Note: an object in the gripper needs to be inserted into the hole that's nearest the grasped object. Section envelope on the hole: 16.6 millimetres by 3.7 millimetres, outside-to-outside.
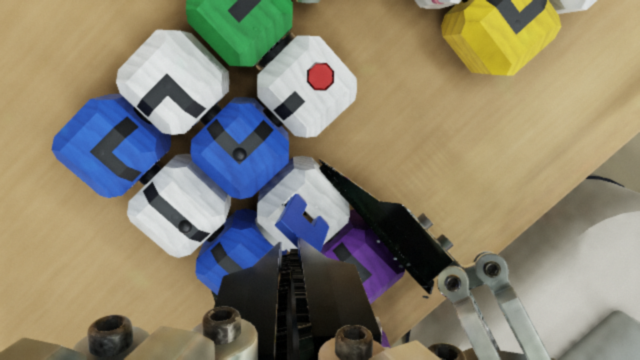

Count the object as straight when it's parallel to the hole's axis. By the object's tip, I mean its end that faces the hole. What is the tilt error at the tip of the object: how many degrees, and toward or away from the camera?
4.3° toward the camera
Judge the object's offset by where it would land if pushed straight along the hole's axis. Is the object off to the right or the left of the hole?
It's off to the right.
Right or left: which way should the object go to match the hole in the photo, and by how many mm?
Left, 3.0 mm
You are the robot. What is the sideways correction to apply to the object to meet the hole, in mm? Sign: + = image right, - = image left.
-3.0 mm
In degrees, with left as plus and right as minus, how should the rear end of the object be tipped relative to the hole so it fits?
-15.6°
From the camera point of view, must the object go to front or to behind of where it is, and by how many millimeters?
To behind, 5.8 mm
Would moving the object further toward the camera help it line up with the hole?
No
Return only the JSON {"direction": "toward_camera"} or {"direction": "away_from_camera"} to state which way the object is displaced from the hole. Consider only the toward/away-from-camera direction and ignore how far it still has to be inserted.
{"direction": "toward_camera"}
